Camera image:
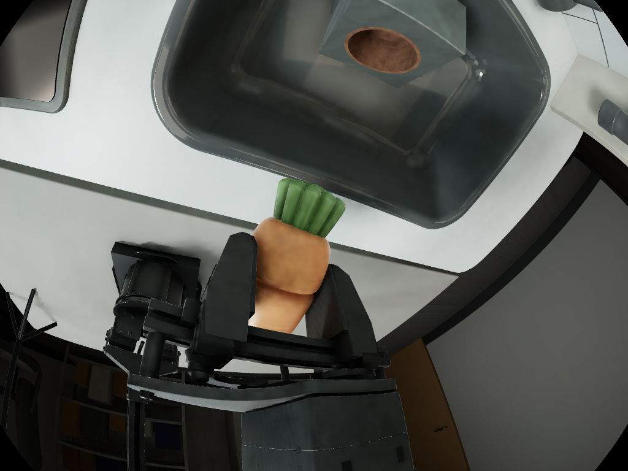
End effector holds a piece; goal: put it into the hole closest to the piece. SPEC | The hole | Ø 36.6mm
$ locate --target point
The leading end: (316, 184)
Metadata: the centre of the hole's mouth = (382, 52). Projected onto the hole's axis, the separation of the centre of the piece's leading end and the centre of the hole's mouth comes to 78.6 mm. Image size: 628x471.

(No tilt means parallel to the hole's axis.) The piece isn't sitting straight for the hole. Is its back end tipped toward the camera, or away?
Toward
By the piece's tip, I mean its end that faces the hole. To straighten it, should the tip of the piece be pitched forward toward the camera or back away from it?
The tip should be pitched forward toward the camera.
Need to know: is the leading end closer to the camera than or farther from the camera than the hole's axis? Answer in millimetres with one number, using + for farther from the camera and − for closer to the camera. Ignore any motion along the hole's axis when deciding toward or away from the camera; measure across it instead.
-3
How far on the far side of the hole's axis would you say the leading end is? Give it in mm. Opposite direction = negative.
-3
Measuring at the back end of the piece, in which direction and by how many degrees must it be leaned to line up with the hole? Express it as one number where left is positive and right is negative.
-8°
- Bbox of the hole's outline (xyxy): [348, 29, 416, 71]
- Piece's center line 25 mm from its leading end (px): (294, 237)
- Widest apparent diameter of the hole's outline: 71 px
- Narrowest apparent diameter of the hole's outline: 39 px
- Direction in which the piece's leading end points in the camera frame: [0.39, -0.92, -0.07]
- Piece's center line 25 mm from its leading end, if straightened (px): (302, 239)
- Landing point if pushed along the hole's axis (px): (357, 42)
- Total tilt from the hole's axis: 8 degrees
